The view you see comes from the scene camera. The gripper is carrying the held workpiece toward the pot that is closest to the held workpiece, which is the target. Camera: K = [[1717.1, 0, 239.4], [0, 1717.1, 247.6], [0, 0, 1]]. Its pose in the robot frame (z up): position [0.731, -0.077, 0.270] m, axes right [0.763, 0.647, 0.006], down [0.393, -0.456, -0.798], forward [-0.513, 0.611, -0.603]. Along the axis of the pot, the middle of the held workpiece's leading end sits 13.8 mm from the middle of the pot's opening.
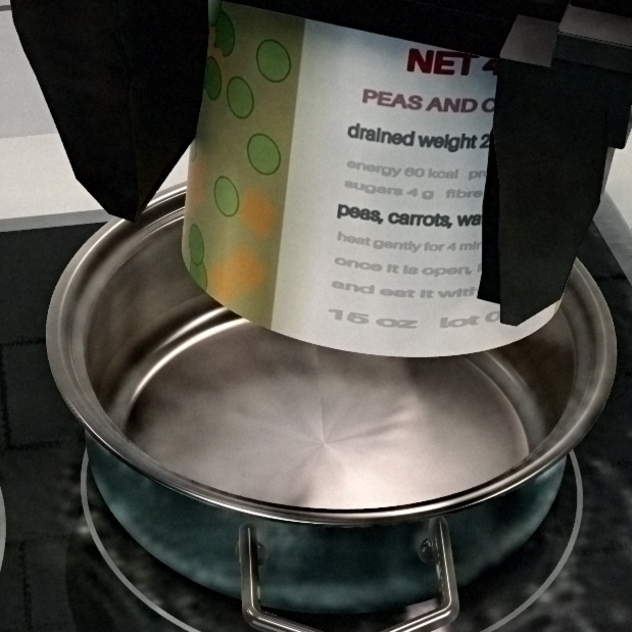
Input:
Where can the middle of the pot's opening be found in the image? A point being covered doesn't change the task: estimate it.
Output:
(330, 316)
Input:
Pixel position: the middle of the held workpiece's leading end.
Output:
(371, 261)
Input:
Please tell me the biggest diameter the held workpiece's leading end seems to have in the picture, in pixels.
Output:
382 px
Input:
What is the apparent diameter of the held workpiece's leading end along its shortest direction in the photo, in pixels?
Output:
171 px
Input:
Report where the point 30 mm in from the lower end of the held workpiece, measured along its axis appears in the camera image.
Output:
(394, 97)
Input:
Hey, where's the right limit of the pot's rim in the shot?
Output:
(598, 332)
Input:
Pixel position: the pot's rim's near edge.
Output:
(316, 507)
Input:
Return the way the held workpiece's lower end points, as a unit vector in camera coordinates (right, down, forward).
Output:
[-0.09, 0.89, 0.44]
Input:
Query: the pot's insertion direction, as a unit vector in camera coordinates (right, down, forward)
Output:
[-0.01, 0.80, 0.60]
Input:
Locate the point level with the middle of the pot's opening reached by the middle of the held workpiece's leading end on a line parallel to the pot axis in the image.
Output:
(367, 323)
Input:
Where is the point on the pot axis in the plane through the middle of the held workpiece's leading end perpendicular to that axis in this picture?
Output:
(333, 254)
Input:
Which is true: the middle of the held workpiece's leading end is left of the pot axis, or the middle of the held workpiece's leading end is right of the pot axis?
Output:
Right
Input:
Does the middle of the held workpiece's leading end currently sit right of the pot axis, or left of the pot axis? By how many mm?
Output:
Right, 6.6 mm
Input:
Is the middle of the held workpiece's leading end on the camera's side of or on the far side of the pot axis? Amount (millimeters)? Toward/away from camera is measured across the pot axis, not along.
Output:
Camera's side, 1.5 mm
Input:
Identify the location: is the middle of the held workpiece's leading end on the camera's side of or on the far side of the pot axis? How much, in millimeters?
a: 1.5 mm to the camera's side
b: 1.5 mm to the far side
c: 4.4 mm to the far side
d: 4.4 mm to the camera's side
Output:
a
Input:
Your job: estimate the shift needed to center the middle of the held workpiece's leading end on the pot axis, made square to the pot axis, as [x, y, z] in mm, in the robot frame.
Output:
[-6.2, -2.6, 0.0]
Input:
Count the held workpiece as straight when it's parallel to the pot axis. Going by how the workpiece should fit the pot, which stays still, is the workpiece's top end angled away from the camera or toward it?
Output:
The top end is angled 11 degrees away from the camera.
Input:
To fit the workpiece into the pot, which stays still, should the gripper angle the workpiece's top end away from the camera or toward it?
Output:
Angle the top end 11 degrees toward the camera.
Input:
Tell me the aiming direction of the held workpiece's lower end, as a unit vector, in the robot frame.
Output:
[0.05, -0.19, -0.98]
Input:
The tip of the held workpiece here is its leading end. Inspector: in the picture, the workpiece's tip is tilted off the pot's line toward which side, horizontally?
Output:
Left
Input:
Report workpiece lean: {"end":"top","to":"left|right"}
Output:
{"end":"top","to":"right"}
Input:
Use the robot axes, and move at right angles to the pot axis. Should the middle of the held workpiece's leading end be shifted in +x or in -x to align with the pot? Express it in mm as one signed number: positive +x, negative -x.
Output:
-6.2
